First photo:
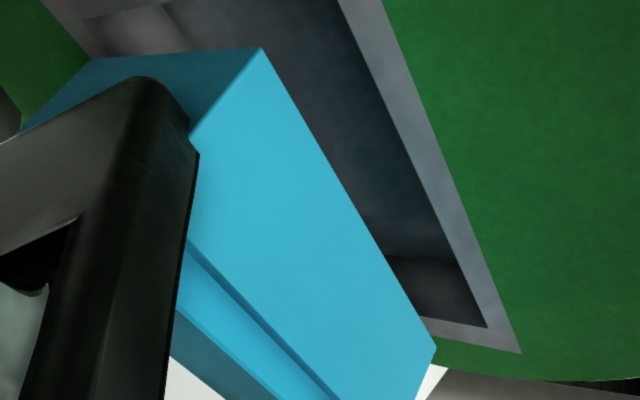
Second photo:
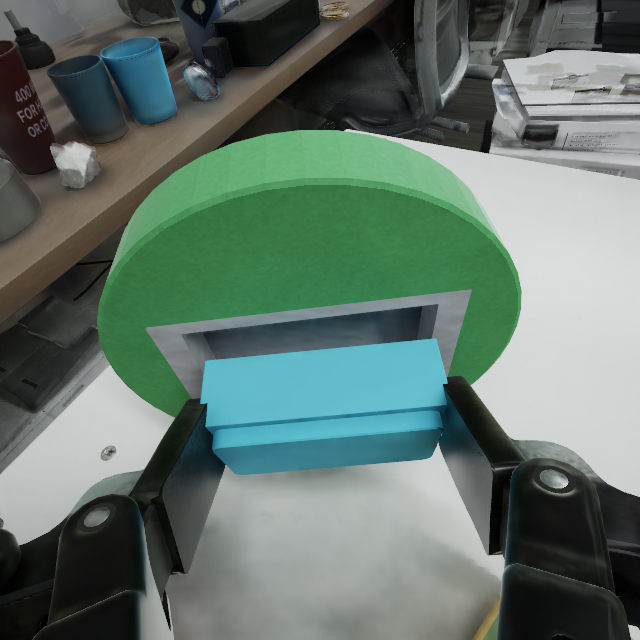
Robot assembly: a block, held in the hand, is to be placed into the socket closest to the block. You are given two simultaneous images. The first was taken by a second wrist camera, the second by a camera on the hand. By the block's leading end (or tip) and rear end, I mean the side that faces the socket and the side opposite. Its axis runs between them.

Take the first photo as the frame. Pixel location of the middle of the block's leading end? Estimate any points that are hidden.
(286, 221)
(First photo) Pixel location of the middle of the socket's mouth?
(315, 197)
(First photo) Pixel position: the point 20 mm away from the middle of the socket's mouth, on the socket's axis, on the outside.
(255, 316)
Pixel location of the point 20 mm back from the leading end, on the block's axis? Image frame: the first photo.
(214, 335)
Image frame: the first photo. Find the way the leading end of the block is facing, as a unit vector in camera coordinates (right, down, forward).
[0.47, -0.76, 0.45]
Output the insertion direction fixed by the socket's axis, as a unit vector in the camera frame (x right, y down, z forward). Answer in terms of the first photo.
[0.39, -0.78, 0.48]
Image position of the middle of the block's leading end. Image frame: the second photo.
(323, 375)
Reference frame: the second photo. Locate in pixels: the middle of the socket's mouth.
(315, 358)
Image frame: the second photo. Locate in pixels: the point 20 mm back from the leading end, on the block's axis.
(328, 440)
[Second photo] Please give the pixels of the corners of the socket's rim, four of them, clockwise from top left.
(180, 334), (438, 303), (423, 377), (219, 401)
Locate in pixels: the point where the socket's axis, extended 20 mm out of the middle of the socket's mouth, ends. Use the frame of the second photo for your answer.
(321, 419)
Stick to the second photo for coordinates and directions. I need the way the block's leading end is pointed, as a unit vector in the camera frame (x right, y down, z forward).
[-0.06, -0.82, 0.57]
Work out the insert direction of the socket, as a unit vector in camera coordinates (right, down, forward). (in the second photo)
[-0.08, -0.77, 0.64]
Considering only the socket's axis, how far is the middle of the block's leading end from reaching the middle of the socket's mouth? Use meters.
0.0036 m
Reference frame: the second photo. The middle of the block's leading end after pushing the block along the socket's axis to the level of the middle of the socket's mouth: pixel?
(322, 366)
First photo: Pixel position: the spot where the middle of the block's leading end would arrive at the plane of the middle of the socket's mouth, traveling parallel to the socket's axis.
(296, 203)
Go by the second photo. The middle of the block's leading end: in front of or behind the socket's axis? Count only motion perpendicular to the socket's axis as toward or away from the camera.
behind
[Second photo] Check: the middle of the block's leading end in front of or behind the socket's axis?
behind
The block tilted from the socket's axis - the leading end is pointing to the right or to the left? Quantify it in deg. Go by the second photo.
right, 1°
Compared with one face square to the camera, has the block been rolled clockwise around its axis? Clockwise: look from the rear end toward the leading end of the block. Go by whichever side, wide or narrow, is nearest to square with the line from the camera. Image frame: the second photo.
no
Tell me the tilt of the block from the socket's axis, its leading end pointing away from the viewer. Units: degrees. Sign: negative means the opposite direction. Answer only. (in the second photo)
-5
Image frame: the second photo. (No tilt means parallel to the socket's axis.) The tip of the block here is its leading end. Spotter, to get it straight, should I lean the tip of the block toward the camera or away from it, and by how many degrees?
Away from the camera, 5°
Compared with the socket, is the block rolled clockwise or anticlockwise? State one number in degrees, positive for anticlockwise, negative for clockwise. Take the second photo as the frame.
0
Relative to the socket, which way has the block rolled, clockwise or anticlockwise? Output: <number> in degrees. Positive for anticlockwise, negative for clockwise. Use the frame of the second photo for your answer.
0
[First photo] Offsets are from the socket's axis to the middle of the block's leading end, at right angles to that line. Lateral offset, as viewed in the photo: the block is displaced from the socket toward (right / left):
Left
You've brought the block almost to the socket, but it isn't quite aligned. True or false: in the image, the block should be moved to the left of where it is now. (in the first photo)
False
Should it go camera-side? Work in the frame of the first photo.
Yes.
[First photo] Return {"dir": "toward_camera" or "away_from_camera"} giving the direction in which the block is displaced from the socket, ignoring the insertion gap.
{"dir": "away_from_camera"}
